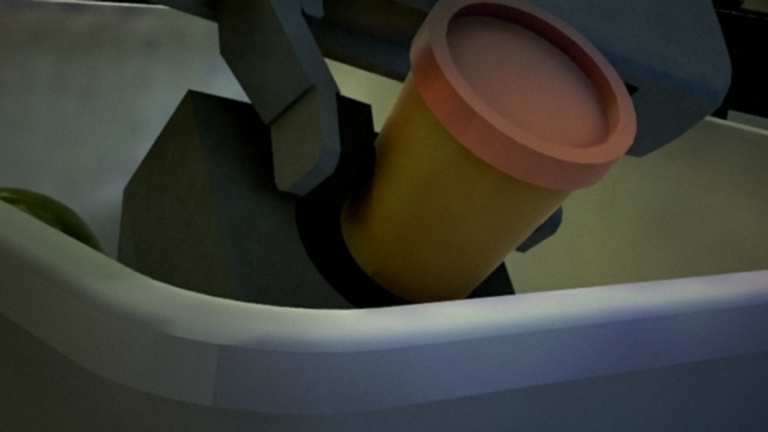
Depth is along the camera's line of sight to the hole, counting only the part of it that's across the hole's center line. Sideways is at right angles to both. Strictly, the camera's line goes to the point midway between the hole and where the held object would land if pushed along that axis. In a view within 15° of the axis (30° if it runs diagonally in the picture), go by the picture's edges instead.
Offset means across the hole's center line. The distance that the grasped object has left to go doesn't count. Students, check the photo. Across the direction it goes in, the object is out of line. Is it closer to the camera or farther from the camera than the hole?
Farther
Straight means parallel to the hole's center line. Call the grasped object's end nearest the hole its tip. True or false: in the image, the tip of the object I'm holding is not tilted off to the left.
True
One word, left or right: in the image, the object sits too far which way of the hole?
right
